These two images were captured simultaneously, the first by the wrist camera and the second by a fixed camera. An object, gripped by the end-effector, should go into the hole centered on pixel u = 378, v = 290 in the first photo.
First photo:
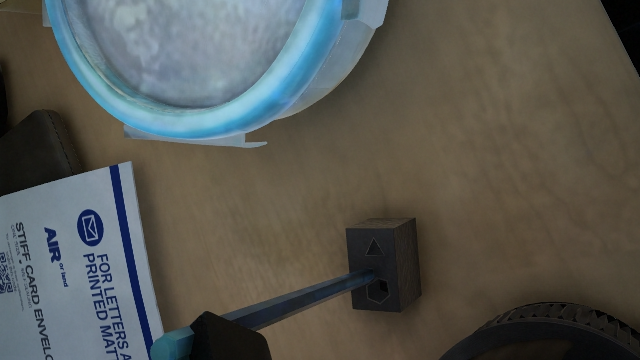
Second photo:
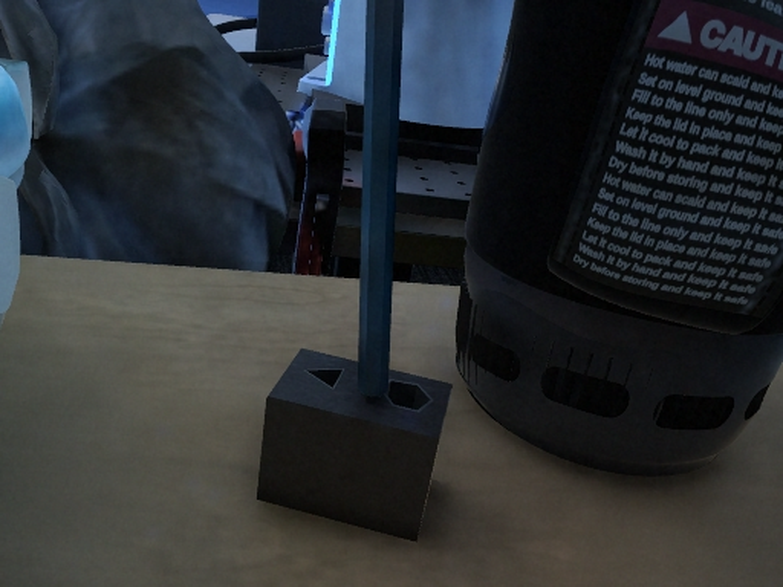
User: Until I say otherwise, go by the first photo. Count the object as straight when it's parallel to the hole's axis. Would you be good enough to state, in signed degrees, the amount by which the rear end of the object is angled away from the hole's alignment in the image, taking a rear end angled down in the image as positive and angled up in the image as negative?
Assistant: -9°
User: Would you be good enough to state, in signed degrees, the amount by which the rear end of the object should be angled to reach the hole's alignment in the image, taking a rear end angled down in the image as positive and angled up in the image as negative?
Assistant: +9°
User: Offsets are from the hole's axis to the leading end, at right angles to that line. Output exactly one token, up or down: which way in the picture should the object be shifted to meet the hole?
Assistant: down
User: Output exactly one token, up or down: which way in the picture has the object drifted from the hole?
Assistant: up
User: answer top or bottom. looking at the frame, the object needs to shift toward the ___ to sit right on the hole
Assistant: bottom
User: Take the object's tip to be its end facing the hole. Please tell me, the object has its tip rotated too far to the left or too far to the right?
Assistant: Too far to the left.
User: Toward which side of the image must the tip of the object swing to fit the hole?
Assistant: Right
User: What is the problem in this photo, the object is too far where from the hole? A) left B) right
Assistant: A
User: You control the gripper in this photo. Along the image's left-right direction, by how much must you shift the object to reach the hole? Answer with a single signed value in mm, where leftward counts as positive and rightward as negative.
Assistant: -4.5 mm
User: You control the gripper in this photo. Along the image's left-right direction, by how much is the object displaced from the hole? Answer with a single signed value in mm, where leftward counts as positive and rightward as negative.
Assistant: +4.5 mm
